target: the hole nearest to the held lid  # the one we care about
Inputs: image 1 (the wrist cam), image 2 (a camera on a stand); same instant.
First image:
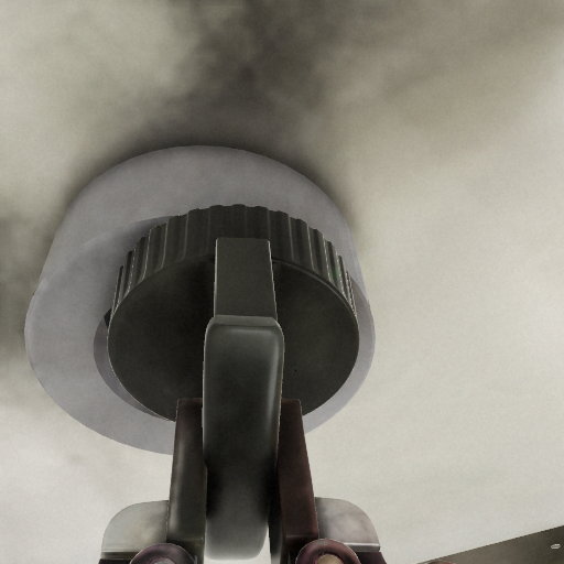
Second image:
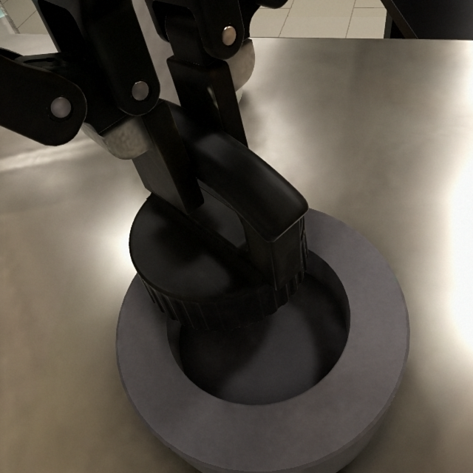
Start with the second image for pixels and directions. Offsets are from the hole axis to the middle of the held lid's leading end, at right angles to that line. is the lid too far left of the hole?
yes

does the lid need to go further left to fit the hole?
no

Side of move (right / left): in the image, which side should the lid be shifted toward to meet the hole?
Right

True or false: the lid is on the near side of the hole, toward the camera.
False

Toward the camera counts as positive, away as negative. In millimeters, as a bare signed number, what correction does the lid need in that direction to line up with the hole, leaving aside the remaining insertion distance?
27.4

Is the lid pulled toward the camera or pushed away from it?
pushed
